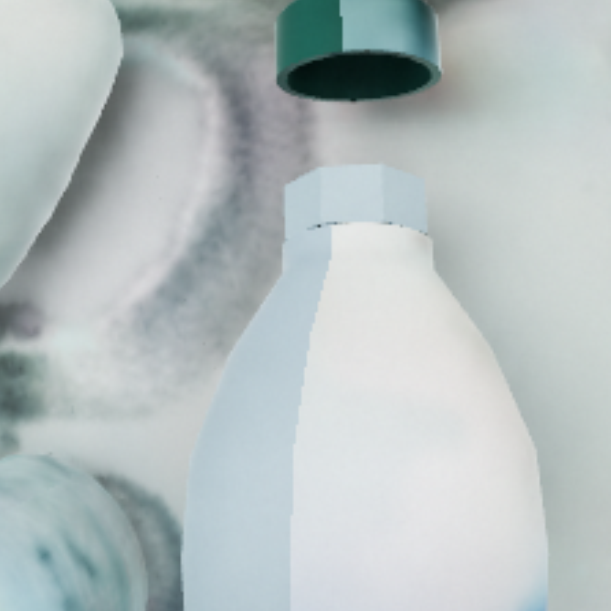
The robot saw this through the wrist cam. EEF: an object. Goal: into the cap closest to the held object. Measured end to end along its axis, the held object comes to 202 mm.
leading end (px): (355, 191)
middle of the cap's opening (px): (359, 78)
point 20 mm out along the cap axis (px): (363, 169)
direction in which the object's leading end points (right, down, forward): [-0.02, -1.00, -0.02]
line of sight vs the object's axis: 68 degrees

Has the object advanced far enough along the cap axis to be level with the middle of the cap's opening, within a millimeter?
no
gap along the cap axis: 25 mm
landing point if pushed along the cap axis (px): (350, 74)

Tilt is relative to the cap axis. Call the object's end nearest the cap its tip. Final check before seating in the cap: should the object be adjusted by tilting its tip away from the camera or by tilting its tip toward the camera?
It should be adjusted by tilting its tip 12° toward the camera.

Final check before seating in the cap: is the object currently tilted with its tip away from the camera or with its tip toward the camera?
It is tilted with its tip 12° away from the camera.

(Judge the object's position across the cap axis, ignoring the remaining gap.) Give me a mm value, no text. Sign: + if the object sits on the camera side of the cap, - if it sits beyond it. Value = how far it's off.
3

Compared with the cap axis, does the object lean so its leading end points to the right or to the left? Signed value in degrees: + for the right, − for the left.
1
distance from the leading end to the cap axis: 3 mm
